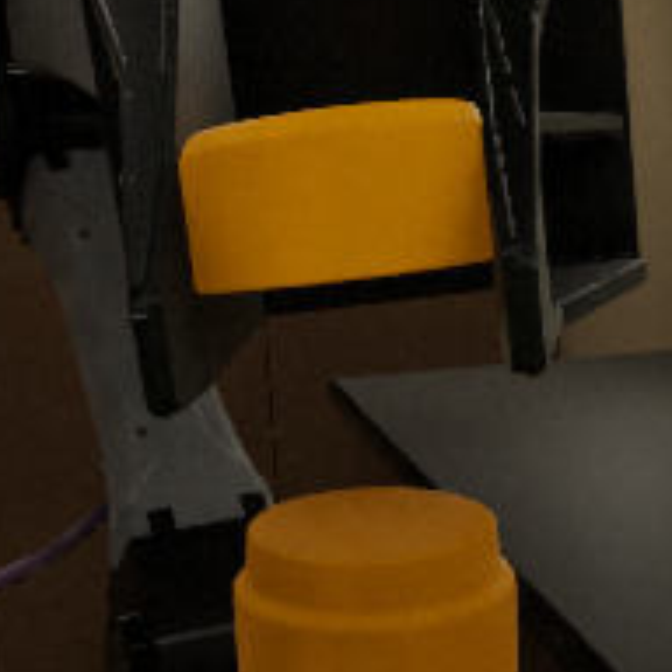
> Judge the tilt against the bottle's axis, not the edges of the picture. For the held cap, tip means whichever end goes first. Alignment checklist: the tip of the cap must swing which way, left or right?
left
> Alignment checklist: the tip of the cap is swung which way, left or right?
right
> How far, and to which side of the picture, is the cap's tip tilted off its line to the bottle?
3° to the right
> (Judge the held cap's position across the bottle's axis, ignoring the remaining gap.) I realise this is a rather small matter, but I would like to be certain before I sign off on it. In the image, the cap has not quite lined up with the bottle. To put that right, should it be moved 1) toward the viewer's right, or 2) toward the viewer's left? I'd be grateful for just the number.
1
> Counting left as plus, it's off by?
1 mm
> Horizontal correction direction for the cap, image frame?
right
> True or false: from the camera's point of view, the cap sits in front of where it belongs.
False
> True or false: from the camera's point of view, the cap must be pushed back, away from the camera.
False
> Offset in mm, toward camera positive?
-3 mm
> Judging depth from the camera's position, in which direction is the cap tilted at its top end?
Away from the camera's position
